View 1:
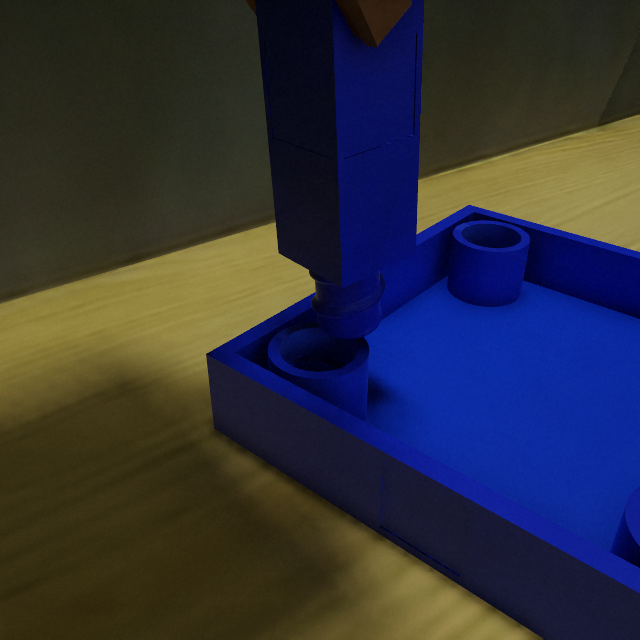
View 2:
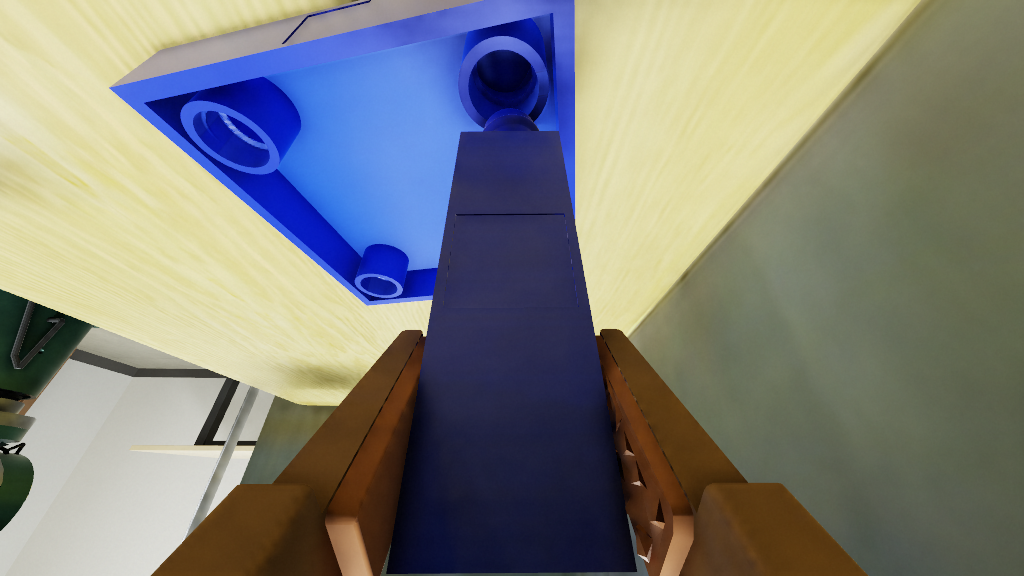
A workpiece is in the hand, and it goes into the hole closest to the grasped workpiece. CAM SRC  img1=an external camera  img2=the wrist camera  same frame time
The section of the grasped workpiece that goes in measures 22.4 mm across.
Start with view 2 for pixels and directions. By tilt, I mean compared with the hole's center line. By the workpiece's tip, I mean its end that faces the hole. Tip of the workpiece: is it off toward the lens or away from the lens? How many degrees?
Away from the lens, 3.2°
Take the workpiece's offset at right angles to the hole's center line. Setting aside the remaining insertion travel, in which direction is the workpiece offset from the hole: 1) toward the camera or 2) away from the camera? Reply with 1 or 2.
2
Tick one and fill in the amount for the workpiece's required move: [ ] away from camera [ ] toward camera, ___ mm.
Toward camera, 14 mm
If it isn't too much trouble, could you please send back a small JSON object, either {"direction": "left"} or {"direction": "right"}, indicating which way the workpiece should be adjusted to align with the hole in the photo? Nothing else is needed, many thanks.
{"direction": "left"}
